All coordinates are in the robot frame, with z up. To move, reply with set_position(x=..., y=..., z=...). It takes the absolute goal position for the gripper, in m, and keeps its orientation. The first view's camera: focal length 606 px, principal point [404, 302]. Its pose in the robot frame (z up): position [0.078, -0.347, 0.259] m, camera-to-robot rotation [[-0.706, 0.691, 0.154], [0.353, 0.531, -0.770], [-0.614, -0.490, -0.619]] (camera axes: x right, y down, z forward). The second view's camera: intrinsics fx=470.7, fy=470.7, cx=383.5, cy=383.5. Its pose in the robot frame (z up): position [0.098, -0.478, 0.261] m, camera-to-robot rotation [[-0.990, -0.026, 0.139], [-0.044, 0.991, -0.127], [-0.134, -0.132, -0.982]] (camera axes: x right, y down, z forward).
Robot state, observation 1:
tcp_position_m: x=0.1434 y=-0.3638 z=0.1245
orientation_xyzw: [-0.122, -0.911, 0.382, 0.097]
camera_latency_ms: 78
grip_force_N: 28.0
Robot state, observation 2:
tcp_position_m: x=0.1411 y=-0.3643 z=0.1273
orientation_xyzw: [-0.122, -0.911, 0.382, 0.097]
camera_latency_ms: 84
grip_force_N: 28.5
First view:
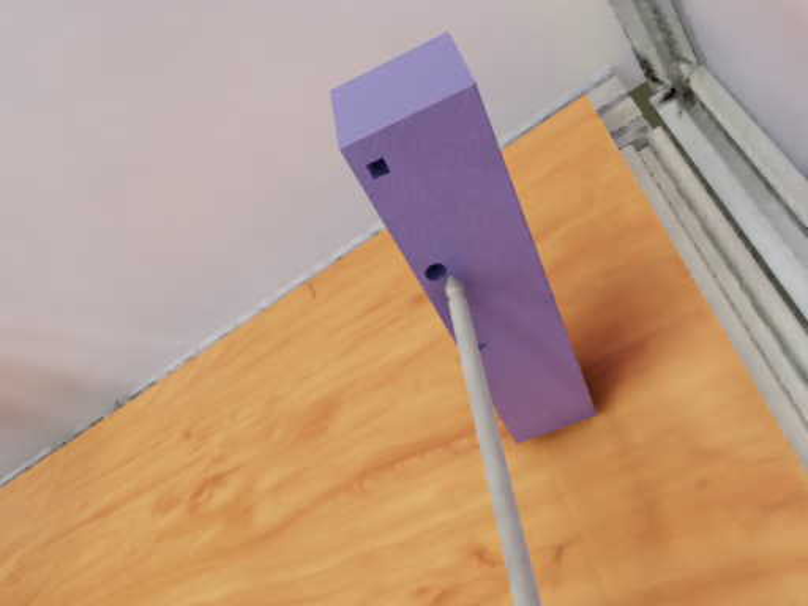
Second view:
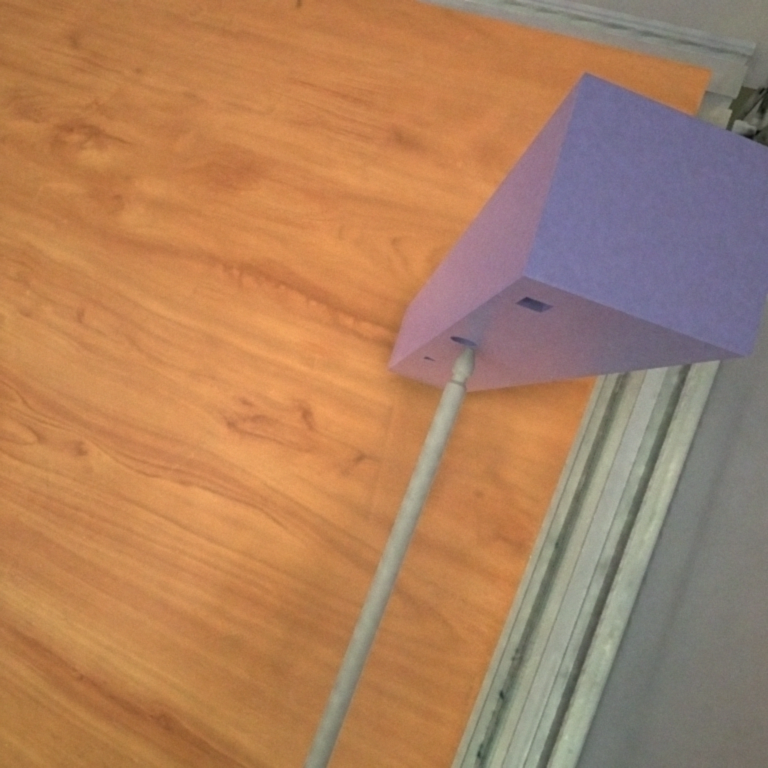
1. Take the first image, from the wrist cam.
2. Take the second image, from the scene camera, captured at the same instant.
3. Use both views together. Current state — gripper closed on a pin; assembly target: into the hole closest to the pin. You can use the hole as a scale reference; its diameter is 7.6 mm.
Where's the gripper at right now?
x=0.1411 y=-0.3643 z=0.1273

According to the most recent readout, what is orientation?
[-0.122, -0.911, 0.382, 0.097]
